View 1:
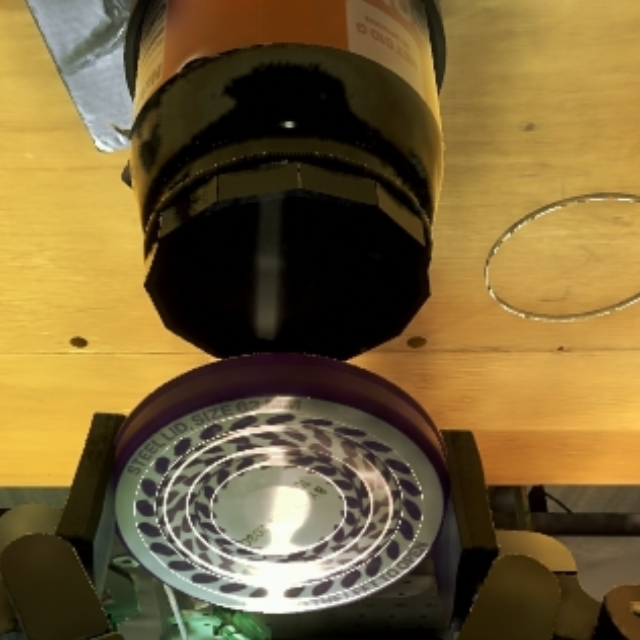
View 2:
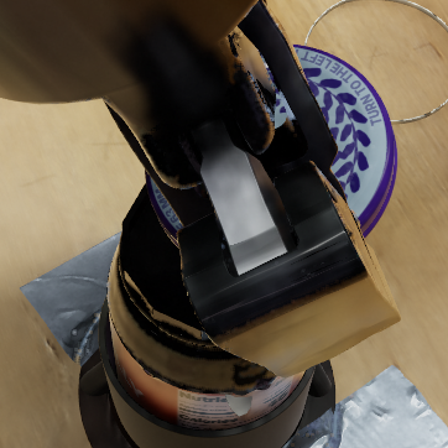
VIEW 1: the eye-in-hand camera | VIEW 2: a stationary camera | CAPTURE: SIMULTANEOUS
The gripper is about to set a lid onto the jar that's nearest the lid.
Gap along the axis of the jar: 38 mm
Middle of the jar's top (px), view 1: (288, 290)
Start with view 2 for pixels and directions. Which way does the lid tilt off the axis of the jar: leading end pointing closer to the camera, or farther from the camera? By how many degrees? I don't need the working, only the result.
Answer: Farther, 8°
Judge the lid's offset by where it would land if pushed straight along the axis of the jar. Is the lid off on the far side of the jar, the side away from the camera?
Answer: Yes
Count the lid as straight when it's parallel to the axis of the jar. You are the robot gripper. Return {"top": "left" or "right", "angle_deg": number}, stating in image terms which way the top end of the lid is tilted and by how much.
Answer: {"top": "left", "angle_deg": 13}
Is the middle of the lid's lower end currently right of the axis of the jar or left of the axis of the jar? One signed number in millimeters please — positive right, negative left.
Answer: 12
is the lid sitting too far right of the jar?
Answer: yes
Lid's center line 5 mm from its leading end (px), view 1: (278, 499)
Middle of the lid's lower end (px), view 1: (278, 479)
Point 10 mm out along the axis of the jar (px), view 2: (220, 223)
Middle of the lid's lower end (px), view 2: (270, 165)
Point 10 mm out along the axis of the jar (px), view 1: (289, 329)
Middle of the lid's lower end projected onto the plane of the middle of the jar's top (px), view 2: (259, 232)
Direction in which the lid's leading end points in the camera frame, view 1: [0.01, -0.65, 0.76]
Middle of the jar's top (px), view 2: (219, 239)
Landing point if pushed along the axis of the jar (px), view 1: (277, 325)
